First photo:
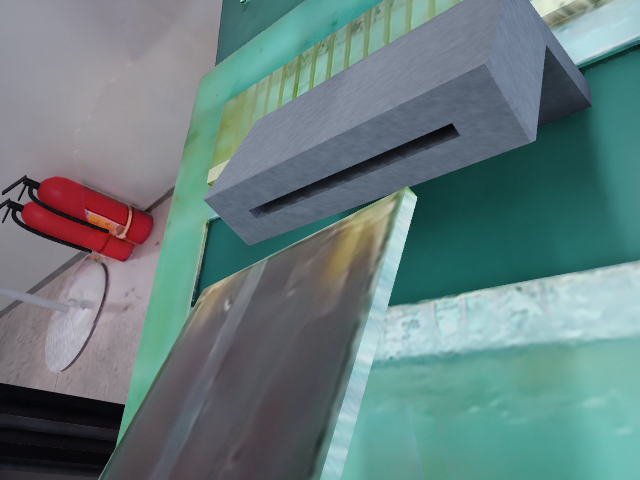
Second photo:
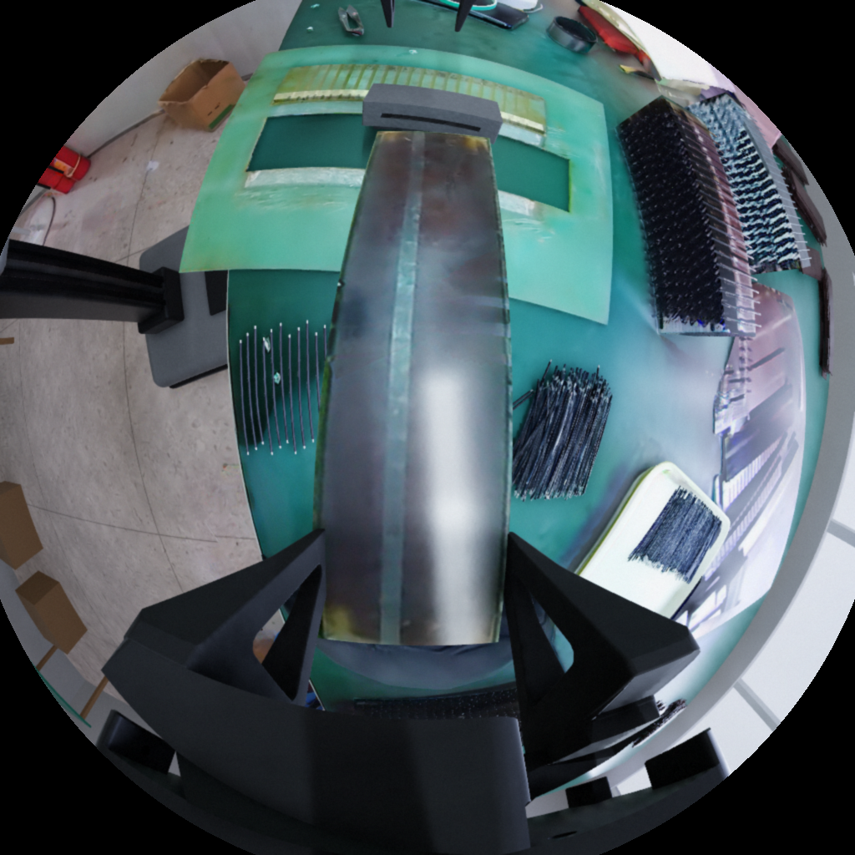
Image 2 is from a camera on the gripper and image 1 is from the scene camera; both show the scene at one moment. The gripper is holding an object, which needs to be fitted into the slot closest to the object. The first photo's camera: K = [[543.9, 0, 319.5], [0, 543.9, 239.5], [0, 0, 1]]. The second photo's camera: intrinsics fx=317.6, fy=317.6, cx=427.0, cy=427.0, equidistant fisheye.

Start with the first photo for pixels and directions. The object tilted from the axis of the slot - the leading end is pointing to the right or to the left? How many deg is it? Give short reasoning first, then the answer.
Leading end at [290, 250]
30 mm back along its center line: [238, 366]
If it were straight, that would be at [235, 364]
The difference has a component of 3.8 px to the right
At about 5.28 px/mm, that's 3.8 / 5.28 = 0.7 mm
Its rear end leans asin(0.7 / 30) = 1° that way, so its leading end points to the left
So: 1 degree left
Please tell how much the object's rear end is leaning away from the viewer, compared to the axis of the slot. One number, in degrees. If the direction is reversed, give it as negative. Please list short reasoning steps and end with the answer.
Leading end at [290, 250]
30 mm back along its center line: [238, 366]
If it were straight, that would be at [235, 364]
The difference has a component of 0.4 px away from the viewer
At about 2.24 px/mm, that's 0.4 / 2.24 = 0.2 mm
Its rear end leans asin(0.2 / 30) = 0° that way
So: 0
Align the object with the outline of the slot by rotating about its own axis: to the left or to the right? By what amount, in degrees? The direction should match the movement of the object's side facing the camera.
6 degrees right
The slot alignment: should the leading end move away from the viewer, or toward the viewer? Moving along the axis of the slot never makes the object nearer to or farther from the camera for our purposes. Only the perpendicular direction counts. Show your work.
The first photo: leading end at [290, 250], slot at [338, 178]
The second photo: leading end at [433, 133], slot at [430, 120]
Let g be the gap along the axis, d the offset away from the first photo's camera, and s the offset to the right in the first photo
s ≈ -3.0 mm
In the first photo it looks 19.1 mm out along the axis: 0.69 g + 0.72 d + 0.01 s = 19.1
In the second photo it looks 2.8 mm across the axis (right is positive): -0.88 d + 0.47 s = 2.8
Solving: g = 32.7 mm, d = -4.8 mm
So: Away
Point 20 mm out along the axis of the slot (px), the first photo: [315, 230]
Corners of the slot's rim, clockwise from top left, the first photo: [248, 210], [452, 123], [460, 135], [256, 219]
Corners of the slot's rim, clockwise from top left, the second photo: [380, 113], [480, 127], [479, 131], [380, 117]
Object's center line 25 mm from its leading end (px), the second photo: [432, 152]
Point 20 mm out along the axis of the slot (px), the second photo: [429, 131]
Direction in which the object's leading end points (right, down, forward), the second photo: [0.04, -0.99, 0.14]
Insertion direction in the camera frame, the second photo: [0.05, -0.98, 0.17]
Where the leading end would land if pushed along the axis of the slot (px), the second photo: [435, 115]
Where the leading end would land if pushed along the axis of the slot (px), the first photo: [334, 161]
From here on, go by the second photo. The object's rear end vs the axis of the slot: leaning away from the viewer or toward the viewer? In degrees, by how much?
1 degree away
